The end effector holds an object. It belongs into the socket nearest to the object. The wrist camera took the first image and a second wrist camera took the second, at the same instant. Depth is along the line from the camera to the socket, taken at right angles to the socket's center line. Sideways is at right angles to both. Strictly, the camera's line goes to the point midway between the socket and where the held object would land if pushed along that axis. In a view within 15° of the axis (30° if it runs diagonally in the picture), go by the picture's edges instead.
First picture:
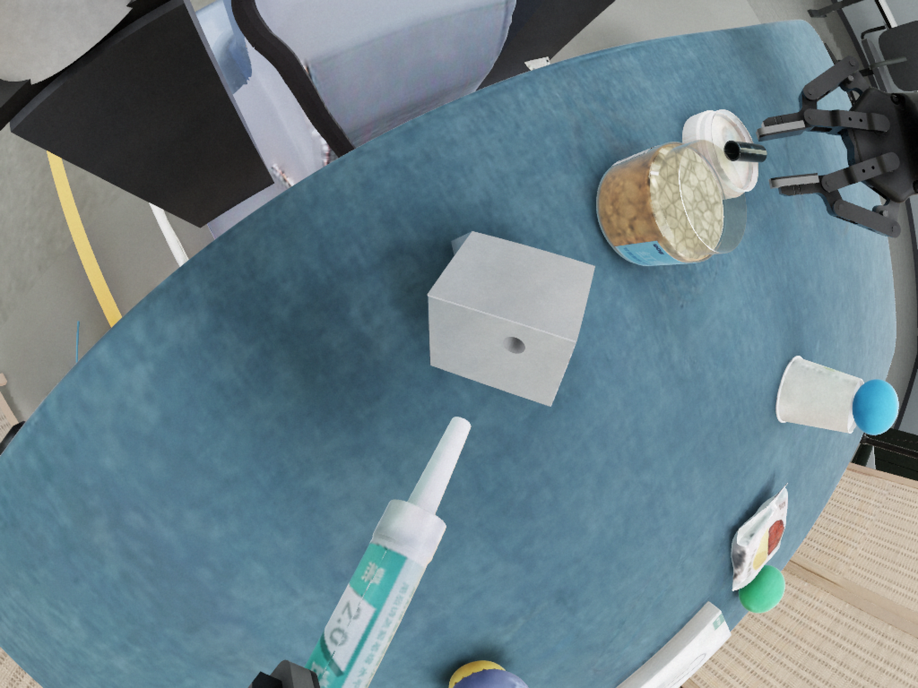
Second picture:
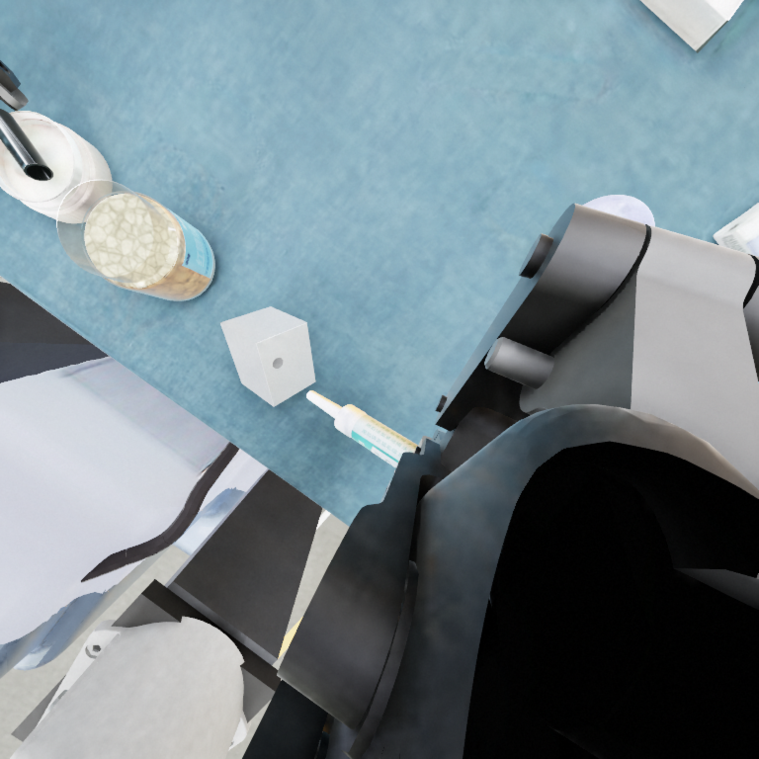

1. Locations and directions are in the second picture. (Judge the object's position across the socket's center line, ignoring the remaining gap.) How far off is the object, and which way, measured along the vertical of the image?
6.6 mm toward the bottom
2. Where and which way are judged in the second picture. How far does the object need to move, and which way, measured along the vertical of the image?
6.6 mm toward the top
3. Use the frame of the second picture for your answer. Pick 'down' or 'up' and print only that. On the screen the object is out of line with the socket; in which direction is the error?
down
